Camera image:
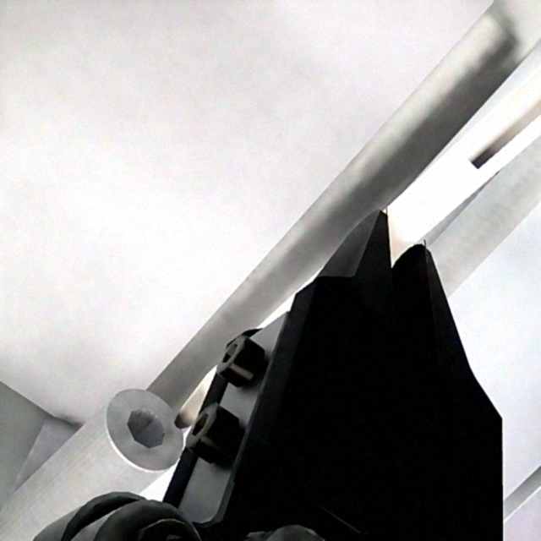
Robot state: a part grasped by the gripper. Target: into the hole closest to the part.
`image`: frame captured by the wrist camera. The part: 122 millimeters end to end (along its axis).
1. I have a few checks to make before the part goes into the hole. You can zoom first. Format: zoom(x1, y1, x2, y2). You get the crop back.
zoom(90, 320, 260, 490)
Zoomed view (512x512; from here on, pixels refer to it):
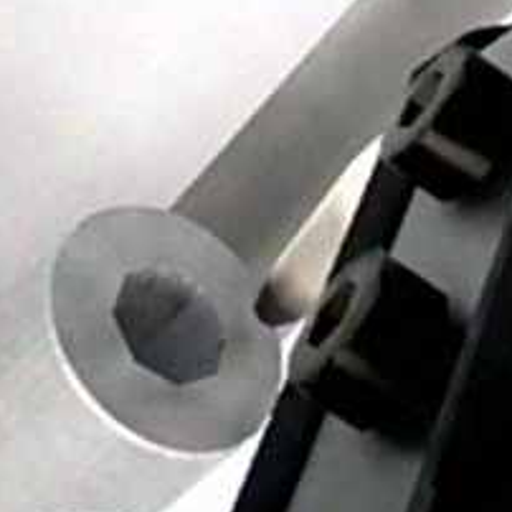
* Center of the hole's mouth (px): [171, 324]
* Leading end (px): [268, 311]
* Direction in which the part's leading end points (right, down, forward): [-0.64, 0.63, 0.44]
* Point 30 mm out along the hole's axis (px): [432, 89]
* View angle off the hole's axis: 45°
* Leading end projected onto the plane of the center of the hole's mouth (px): [257, 321]
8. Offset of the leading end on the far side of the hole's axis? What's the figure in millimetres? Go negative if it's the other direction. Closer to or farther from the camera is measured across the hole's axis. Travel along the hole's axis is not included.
7
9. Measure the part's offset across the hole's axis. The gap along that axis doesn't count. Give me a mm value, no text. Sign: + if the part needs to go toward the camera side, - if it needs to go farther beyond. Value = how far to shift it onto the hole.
7
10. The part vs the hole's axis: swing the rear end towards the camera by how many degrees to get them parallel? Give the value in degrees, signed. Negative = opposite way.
0
